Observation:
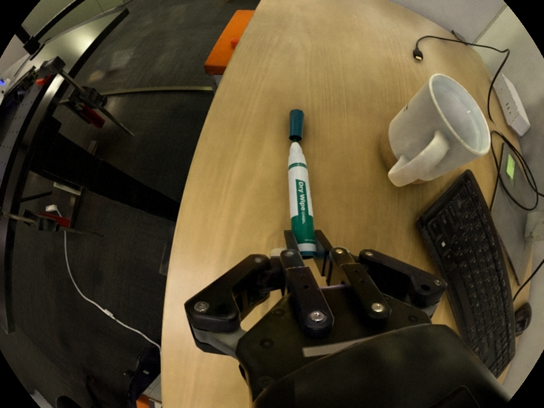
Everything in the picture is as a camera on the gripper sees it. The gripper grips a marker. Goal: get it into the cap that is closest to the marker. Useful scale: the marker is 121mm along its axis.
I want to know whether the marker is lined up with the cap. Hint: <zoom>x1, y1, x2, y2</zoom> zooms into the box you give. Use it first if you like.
<zoom>250, 90, 350, 190</zoom>
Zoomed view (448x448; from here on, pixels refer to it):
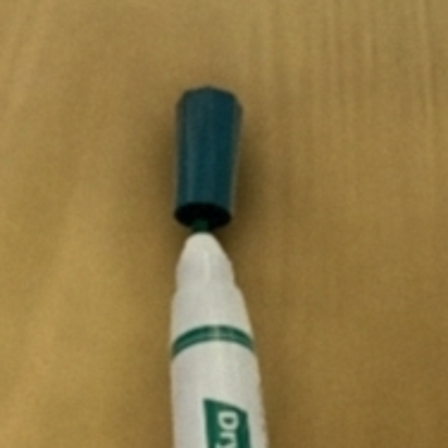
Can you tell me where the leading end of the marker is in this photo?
[198, 222]
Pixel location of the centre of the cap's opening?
[202, 216]
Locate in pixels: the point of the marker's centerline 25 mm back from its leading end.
[206, 305]
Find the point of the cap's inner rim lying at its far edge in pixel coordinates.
[201, 229]
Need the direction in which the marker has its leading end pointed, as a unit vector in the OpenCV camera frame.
[-0.01, -0.90, 0.45]
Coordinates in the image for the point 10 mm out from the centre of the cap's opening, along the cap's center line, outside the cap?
[200, 251]
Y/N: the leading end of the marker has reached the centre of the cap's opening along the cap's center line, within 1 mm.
no
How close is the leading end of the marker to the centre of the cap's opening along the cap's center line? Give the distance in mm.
7.4 mm
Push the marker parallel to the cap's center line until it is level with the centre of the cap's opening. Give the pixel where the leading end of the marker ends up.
[199, 195]
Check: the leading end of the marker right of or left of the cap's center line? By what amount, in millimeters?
0.9 mm left
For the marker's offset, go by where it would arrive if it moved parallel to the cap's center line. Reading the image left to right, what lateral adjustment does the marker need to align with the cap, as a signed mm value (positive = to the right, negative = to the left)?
+0.9 mm
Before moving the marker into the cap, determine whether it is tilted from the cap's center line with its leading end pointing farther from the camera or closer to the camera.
farther
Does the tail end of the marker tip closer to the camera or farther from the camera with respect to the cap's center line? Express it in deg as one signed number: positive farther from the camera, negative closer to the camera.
-14
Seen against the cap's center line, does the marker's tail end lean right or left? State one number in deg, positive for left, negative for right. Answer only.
-7
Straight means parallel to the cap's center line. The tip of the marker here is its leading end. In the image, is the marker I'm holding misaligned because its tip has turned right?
No
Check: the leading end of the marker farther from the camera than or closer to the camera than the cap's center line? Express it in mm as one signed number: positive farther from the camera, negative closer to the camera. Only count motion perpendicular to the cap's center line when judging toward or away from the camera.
-9.8
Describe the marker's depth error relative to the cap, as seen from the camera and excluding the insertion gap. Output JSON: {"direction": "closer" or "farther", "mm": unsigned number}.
{"direction": "closer", "mm": 9.8}
